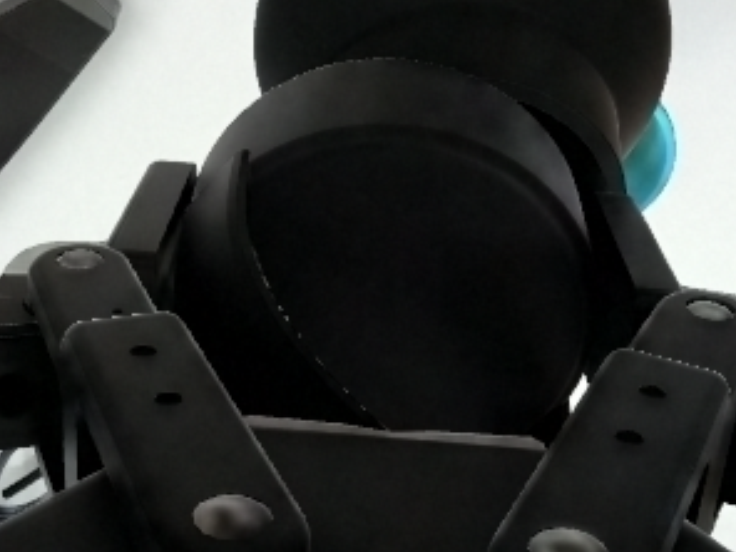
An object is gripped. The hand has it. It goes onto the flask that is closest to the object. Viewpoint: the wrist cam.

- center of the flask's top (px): (458, 209)
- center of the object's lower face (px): (383, 238)
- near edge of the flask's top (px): (467, 75)
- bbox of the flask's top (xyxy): [295, 76, 627, 319]
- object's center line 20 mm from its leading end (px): (382, 311)
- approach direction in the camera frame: [0.09, -0.71, 0.69]
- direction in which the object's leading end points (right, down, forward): [0.06, -0.53, 0.84]
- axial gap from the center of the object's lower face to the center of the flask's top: 7.9 mm
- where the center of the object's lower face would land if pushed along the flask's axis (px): (386, 203)
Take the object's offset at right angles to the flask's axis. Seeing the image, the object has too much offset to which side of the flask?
The left
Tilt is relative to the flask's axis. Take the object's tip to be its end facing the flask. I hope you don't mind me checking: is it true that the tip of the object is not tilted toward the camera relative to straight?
Yes
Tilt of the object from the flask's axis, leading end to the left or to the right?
left
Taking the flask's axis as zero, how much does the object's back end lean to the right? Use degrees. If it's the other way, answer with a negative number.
2
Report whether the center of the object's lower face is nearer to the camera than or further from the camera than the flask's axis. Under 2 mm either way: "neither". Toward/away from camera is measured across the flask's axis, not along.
neither
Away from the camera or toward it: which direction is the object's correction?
Away from the camera.
